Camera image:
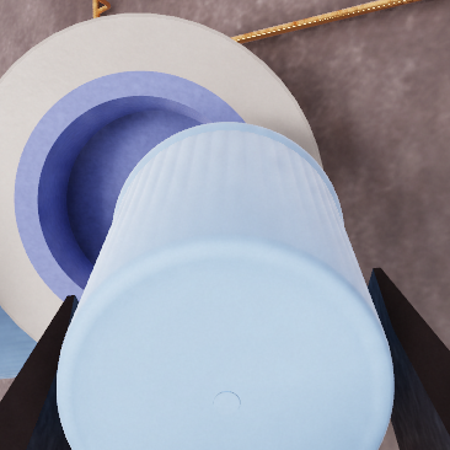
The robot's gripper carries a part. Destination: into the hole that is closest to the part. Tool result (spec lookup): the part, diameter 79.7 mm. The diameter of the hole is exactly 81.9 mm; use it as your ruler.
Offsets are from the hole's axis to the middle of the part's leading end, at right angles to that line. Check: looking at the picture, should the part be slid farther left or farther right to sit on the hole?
Farther left
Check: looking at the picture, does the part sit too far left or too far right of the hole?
Too far right
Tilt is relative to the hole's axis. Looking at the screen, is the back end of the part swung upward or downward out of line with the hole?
downward
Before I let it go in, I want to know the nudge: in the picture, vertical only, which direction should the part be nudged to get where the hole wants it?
Up
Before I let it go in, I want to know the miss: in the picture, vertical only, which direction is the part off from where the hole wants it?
Down
